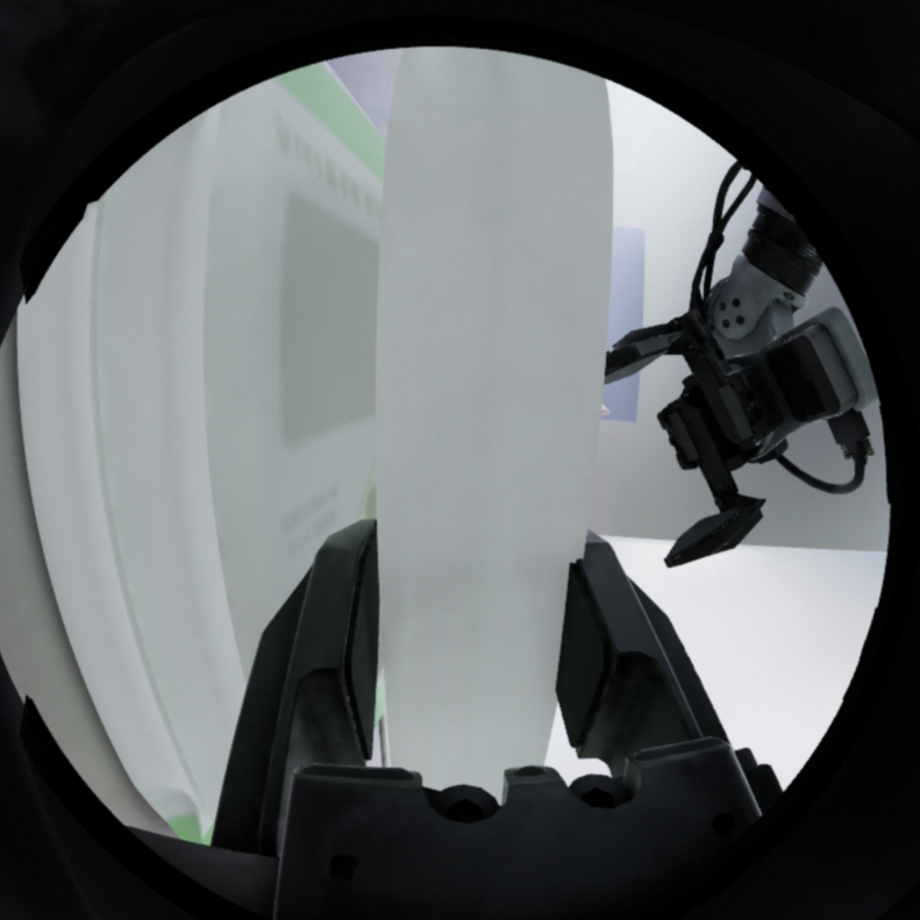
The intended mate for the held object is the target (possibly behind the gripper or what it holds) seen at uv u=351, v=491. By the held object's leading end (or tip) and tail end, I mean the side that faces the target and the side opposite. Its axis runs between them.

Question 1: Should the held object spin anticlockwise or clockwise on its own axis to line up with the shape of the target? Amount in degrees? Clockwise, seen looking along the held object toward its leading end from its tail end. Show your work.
Across its leading end, its midline runs from (404, 725) to (407, 174)
Matched to the target, that would run from (404, 731) to (408, 178)
So it's rolled about 2° anticlockwise
Answer: Clockwise, 2 degrees

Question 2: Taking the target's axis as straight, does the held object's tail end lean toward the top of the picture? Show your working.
Leading end at (398, 496)
30 mm back along its center line: (499, 498)
If it were straight, that would be at (500, 504)
The difference has a component of 6.5 px toward the top of the picture
At about 3.44 px/mm, that's 6.5 / 3.44 = 1.9 mm
Its tail end leans asin(1.9 / 30) = 4° that way, so its leading end points toward the bottom of the picture
Answer: Yes

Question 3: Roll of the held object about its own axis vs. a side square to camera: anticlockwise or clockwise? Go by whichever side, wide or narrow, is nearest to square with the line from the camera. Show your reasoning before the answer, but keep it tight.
Across its leading end, its midline runs from (404, 725) to (407, 174)
Square to the camera, that would run from (402, 777) to (410, 216)
So it's rolled about 19° anticlockwise
Answer: Anticlockwise

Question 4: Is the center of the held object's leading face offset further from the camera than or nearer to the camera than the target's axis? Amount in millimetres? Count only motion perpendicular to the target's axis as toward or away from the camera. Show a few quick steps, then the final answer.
Leading end at (398, 496), target at (351, 491)
Gap along the axis ≈ 16.0 mm
Pushed straight on, it lands at (348, 492)
Its miss has a component of 3.3 px nearer to the camera
Scale that way ≈ 1.19 px/mm
Offset = 3.3 / 1.19 = 2.8 mm
Answer: Nearer, 2.8 mm

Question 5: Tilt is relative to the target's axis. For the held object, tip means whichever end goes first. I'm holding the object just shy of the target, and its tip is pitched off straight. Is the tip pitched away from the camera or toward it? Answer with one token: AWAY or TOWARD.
TOWARD

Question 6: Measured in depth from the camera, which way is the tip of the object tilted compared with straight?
Toward the camera

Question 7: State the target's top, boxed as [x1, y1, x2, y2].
[226, 94, 413, 853]

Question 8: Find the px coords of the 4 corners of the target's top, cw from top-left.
(226, 94), (413, 241), (409, 630), (300, 853)

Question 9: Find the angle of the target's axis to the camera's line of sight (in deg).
69 degrees

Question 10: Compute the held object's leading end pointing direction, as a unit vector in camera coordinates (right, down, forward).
[-1.00, -0.01, -0.09]

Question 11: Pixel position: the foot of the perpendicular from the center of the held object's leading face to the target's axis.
(401, 495)
